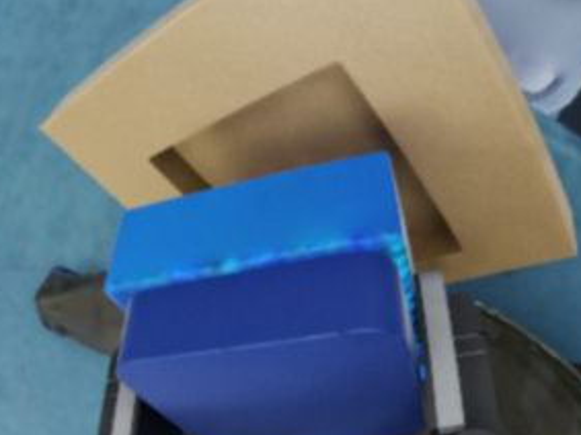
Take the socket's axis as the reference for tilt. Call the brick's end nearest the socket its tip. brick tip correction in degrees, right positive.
14
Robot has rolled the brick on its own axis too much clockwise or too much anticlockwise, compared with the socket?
clockwise
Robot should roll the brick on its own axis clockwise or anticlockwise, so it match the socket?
anticlockwise
